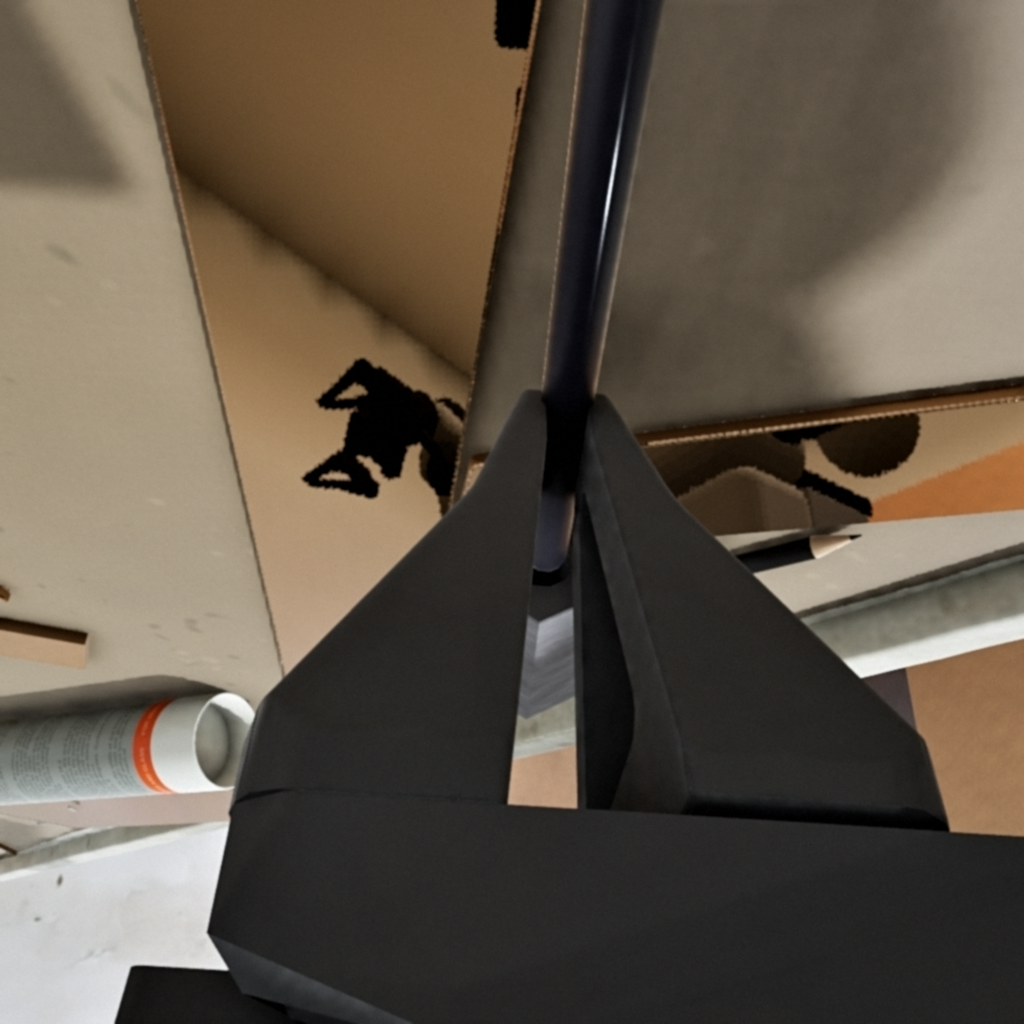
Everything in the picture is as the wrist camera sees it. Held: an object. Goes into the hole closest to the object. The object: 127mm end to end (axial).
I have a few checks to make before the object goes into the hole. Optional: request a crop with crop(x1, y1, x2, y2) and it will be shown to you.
crop(420, 420, 650, 650)
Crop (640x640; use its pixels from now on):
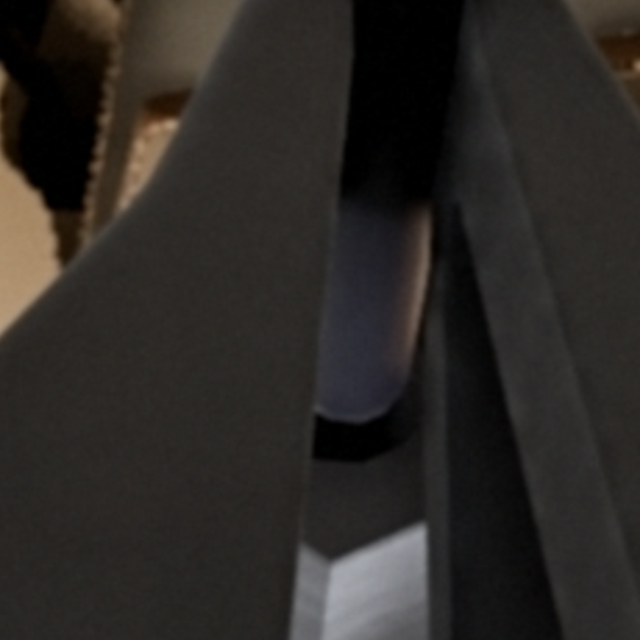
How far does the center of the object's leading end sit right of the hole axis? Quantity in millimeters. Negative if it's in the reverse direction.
0
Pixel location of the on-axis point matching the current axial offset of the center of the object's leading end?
x=346, y=356
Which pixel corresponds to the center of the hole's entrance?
x=343, y=382
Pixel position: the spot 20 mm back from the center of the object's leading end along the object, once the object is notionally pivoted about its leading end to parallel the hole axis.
x=367, y=224
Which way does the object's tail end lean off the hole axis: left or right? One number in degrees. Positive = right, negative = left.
0
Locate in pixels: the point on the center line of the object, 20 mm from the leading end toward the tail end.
x=375, y=184
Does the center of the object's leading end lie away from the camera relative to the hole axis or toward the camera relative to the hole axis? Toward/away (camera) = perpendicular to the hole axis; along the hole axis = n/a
Toward
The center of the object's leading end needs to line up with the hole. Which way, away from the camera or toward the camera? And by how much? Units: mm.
2 mm away
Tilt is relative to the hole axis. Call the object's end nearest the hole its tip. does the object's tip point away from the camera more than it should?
no
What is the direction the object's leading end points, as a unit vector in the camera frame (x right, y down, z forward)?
[-0.05, 0.60, 0.80]
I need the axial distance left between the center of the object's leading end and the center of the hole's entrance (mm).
4
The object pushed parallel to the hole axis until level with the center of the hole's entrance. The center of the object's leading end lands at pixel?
x=343, y=408
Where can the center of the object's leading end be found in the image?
x=346, y=383
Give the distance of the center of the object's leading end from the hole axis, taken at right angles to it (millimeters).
2
